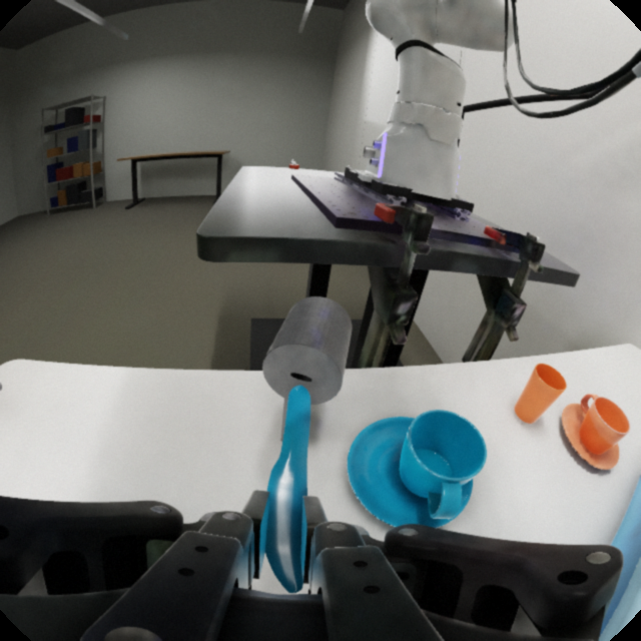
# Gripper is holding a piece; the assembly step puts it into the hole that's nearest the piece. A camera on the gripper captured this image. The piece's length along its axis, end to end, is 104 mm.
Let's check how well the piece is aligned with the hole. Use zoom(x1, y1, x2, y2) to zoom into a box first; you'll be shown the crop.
zoom(230, 350, 340, 460)
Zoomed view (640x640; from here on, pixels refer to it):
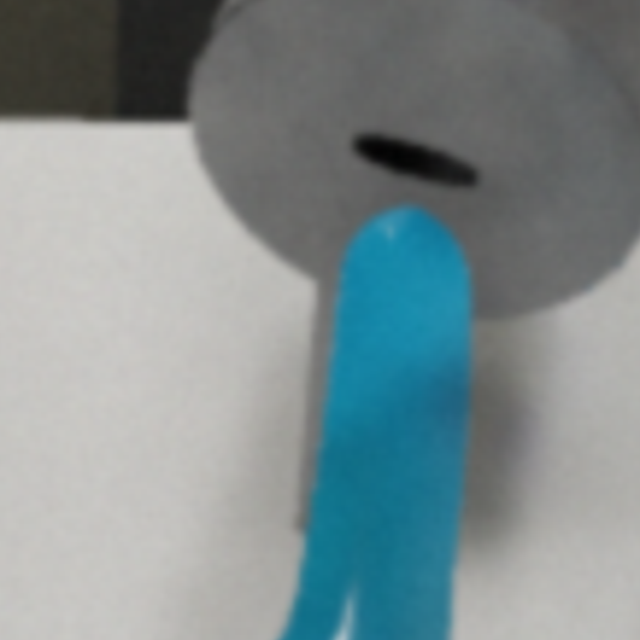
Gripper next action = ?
Swing the piece's back end 9° left, pivoting on its leading end. Move the piece 1.3 mm left and 4.2 mm away from the camera. Then guide it straight in.
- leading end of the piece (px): (411, 214)
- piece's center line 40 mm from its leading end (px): (376, 574)
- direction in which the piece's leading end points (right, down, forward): [0.02, -0.54, 0.84]
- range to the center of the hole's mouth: 17.4 cm
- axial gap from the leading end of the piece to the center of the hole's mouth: 11.2 mm
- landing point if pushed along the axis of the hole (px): (438, 136)
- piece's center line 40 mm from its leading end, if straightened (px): (292, 560)
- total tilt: 9°
